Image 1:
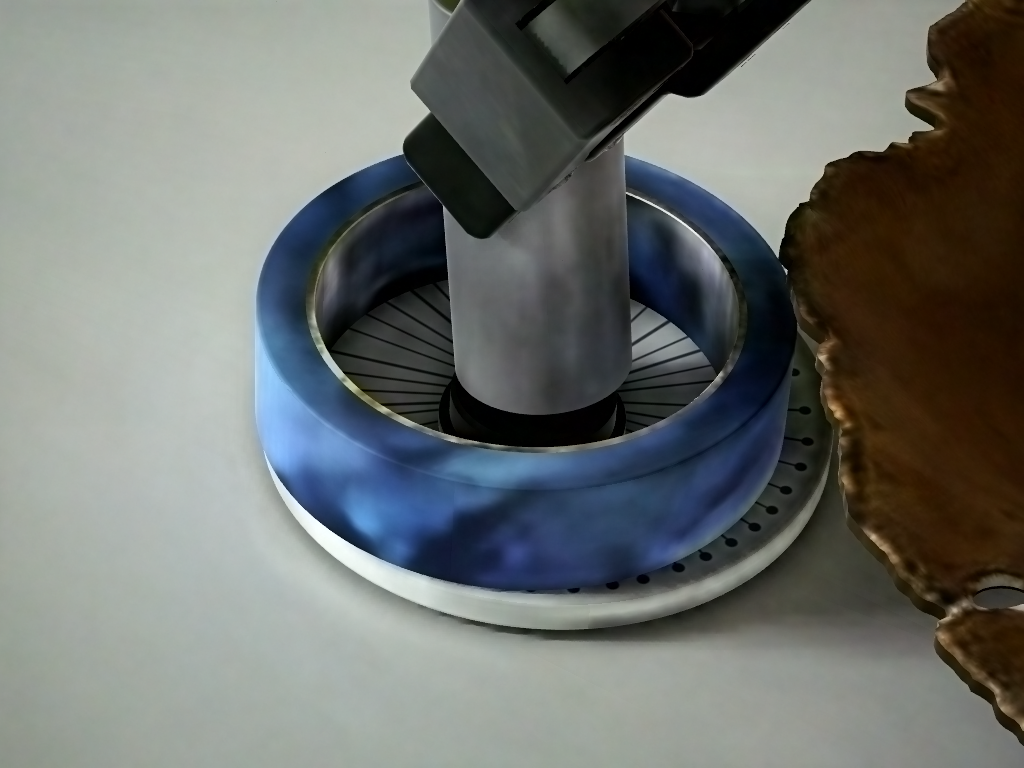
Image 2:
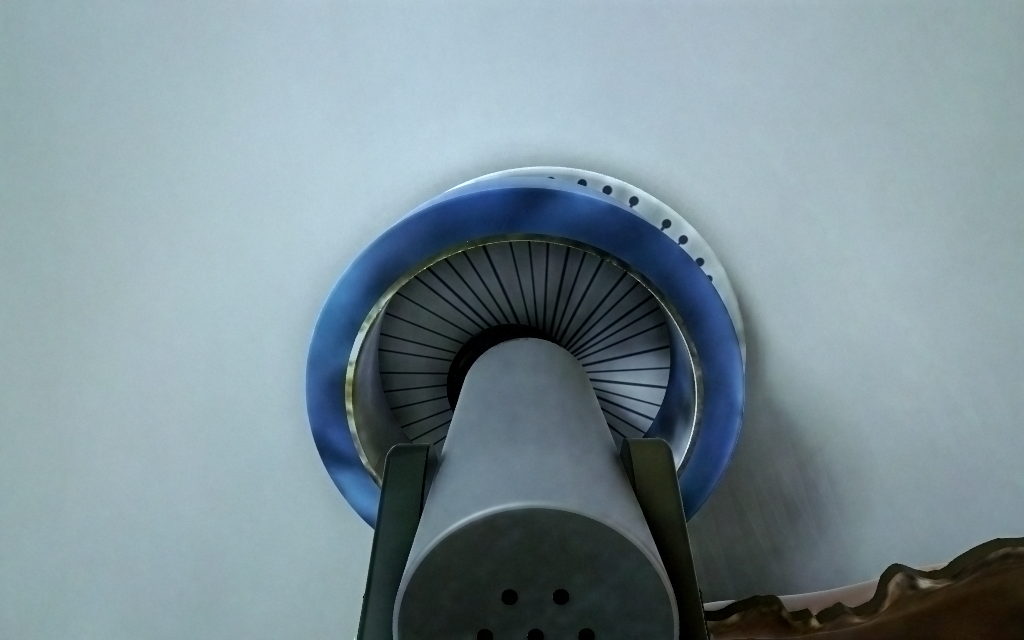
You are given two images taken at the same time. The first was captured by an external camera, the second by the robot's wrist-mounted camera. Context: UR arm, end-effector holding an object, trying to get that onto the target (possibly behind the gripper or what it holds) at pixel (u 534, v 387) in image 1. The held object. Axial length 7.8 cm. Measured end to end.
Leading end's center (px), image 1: [543, 361]
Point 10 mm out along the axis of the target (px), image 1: [537, 344]
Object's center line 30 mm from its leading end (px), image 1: [535, 220]
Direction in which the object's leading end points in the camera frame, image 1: [0.05, 0.80, 0.60]
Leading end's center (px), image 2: [526, 402]
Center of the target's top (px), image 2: [512, 400]
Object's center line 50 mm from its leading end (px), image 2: [530, 507]
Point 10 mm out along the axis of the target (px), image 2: [511, 419]
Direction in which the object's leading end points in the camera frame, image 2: [0.01, -0.19, 0.98]
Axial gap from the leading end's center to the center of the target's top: 0.3 cm
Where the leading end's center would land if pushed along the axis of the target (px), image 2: [526, 396]
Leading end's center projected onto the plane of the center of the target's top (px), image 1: [542, 374]

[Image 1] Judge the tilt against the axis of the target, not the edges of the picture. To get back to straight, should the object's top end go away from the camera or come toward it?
Toward

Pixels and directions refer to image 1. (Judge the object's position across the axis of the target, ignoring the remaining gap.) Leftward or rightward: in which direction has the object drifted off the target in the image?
Rightward

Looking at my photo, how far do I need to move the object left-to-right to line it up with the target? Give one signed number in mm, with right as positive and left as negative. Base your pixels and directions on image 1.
-1 mm

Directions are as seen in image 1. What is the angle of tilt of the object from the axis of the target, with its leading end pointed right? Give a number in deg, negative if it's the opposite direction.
6

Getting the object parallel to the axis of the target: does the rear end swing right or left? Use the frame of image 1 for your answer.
Right

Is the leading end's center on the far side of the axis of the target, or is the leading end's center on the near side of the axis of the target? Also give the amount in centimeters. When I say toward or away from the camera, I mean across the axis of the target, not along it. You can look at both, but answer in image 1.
Far side, 0.3 cm

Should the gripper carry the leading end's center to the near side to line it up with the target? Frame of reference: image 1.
Yes

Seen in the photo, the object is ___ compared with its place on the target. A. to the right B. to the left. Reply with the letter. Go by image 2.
A

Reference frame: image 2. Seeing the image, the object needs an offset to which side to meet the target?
The left
